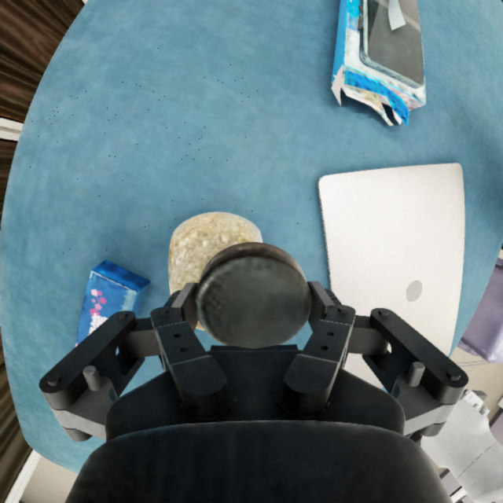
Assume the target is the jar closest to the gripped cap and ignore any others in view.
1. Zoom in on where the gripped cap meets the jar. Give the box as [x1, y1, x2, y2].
[140, 200, 370, 430]
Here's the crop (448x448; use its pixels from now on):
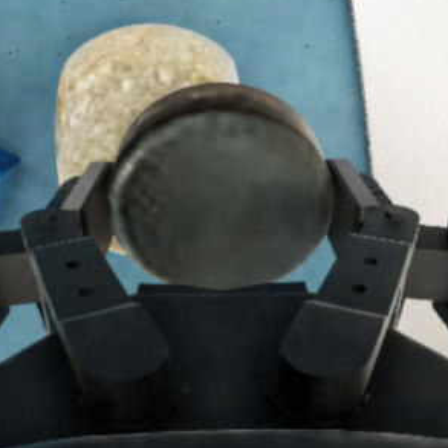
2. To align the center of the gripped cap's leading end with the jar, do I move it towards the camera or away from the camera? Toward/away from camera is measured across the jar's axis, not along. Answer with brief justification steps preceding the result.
Leading end at (219, 179), jar at (148, 188)
Gap along the axis ≈ 9.8 mm
Pushed straight on, it lands at (216, 168)
Its miss has a component of 12.4 px towards the camera
Scale that way ≈ 2.78 px/mm
Offset = 12.4 / 2.78 = 4.5 mm
Answer: away
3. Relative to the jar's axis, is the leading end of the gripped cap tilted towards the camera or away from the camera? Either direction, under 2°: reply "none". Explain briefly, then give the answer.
Leading end at (219, 179)
10 mm back along its center line: (219, 197)
If it were straight, that would be at (223, 192)
The difference has a component of 5.0 px away from the camera
At about 3.06 px/mm, that's 5.0 / 3.06 = 1.6 mm
Its back end leans asin(1.6 / 10) = 9° that way, so its leading end points towards the camera
Answer: towards
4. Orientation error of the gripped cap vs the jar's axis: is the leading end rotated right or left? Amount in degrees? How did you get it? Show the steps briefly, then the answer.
Leading end at (219, 179)
10 mm back along its center line: (219, 197)
If it were straight, that would be at (223, 192)
The difference has a component of 3.9 px left
At about 3.37 px/mm, that's 3.9 / 3.37 = 1.2 mm
Its back end leans asin(1.2 / 10) = 7° that way, so its leading end points right
Answer: right, 7°
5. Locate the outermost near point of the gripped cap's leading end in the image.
(210, 82)
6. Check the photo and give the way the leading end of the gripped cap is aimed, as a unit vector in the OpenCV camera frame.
[0.00, -0.40, 0.92]
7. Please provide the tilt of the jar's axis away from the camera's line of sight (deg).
23°
